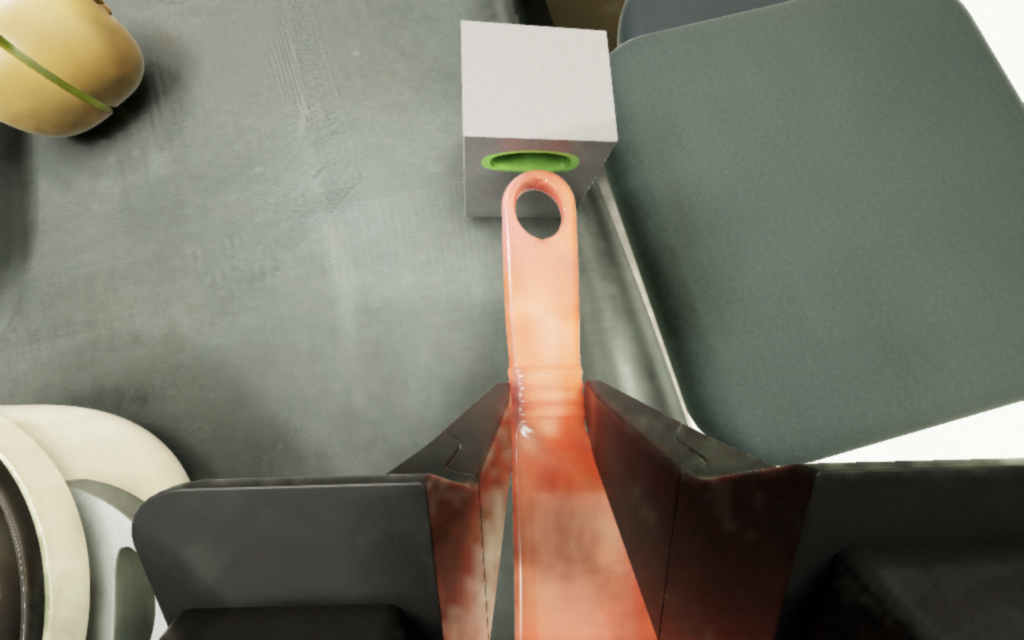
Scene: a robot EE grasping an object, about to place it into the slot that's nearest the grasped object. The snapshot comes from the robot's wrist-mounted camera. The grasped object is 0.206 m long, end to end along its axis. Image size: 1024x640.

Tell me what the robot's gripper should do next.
Swing the object's back end 2.1° farther from the camera, pivoting on its leading end. Shift the object 2 mm left and 4 mm closer to the camera. Then slide it straight in.

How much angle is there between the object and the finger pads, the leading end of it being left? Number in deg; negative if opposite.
1.4
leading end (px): [537, 174]
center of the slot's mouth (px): [530, 162]
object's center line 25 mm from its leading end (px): [542, 244]
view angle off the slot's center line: 56.9°
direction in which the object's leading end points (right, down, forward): [-0.05, -0.97, 0.22]
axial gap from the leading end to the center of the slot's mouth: 2 mm
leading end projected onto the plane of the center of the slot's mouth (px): [536, 168]
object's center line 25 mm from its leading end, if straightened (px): [541, 245]
